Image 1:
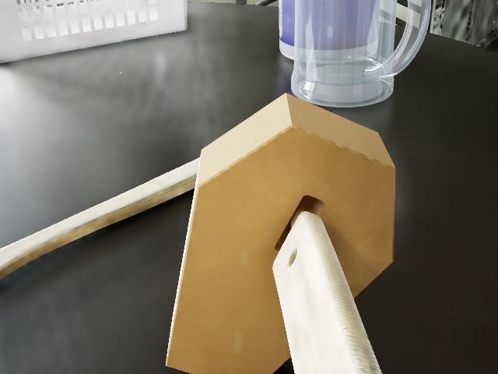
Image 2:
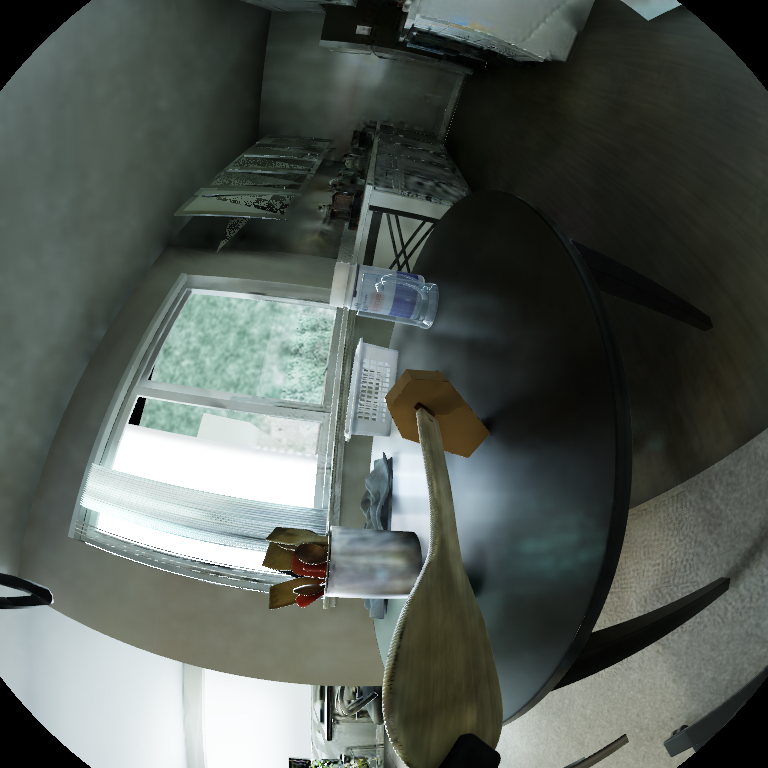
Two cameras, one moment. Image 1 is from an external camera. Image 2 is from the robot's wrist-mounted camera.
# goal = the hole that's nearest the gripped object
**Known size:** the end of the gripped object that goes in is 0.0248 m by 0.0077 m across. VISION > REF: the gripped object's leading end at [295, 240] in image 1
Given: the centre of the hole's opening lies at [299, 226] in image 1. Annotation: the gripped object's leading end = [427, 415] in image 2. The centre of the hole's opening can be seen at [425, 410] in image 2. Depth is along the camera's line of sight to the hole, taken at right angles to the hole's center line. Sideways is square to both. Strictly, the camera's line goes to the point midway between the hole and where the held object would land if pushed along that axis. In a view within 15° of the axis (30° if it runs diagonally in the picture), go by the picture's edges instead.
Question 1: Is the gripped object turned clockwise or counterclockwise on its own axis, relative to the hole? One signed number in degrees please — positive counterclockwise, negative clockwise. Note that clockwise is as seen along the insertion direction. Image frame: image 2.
-2

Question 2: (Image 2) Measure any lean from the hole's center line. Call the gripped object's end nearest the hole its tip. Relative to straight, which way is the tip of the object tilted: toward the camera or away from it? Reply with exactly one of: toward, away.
away

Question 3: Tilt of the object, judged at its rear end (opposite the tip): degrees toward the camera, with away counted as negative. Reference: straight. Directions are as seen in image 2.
8°

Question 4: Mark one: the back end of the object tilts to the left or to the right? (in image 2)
left

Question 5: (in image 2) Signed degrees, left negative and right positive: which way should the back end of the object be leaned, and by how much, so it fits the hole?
+8°

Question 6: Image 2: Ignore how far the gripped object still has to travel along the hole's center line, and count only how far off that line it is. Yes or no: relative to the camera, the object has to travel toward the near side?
Yes

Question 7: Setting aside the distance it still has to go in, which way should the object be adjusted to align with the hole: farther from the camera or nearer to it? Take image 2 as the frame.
Nearer
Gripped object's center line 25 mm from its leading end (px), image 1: [304, 273]
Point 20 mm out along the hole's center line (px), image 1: [304, 259]
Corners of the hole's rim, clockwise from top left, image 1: [304, 193], [326, 202], [294, 257], [272, 249]
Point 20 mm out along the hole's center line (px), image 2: [429, 419]
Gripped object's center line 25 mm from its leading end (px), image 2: [428, 426]
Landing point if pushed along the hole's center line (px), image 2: [425, 412]
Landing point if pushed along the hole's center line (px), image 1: [293, 227]

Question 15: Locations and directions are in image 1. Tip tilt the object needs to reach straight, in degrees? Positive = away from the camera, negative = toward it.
-11°
